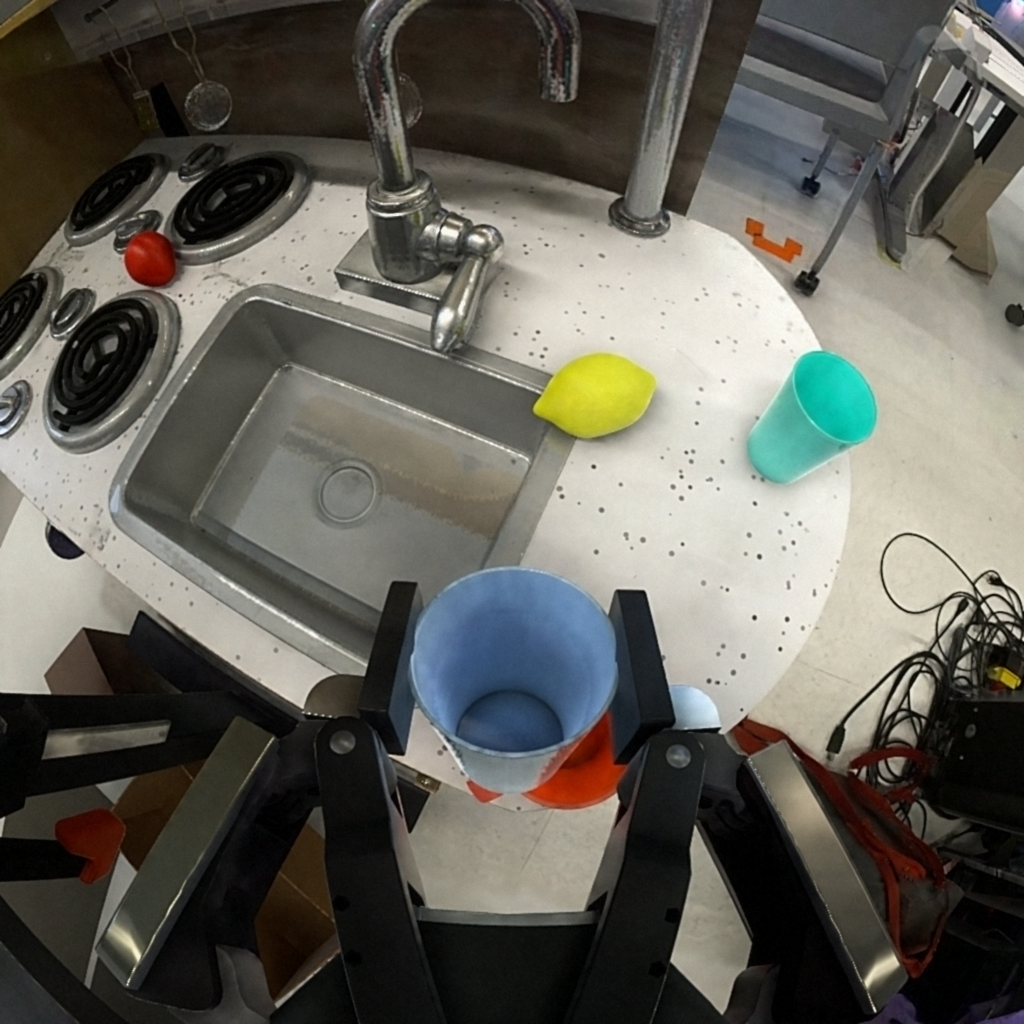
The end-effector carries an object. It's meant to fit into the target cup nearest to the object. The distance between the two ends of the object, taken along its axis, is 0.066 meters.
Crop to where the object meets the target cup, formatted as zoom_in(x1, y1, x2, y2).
zoom_in(260, 530, 730, 1000)
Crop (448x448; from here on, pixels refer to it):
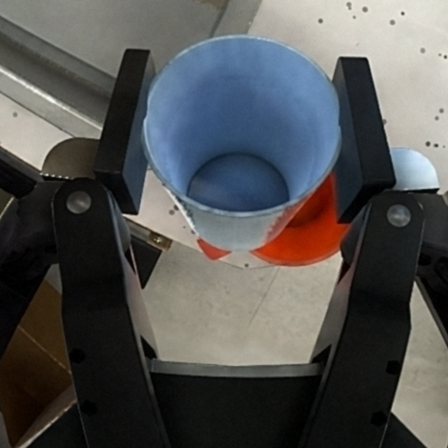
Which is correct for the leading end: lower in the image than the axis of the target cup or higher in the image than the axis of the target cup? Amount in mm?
higher, 2.8 mm
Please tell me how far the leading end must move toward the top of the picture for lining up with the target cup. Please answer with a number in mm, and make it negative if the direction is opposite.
-2.8
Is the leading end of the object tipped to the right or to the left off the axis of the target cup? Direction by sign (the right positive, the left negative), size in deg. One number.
-2
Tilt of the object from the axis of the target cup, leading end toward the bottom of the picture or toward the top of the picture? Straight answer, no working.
down
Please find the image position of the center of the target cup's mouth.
[296, 198]
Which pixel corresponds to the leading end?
[237, 200]
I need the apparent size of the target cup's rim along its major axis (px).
135 px
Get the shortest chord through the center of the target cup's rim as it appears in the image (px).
128 px
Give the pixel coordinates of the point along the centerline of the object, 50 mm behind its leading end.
[240, 143]
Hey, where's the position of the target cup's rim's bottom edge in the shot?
[296, 262]
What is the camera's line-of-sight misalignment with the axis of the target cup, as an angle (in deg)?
10°
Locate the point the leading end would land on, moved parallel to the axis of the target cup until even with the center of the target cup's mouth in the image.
[238, 192]
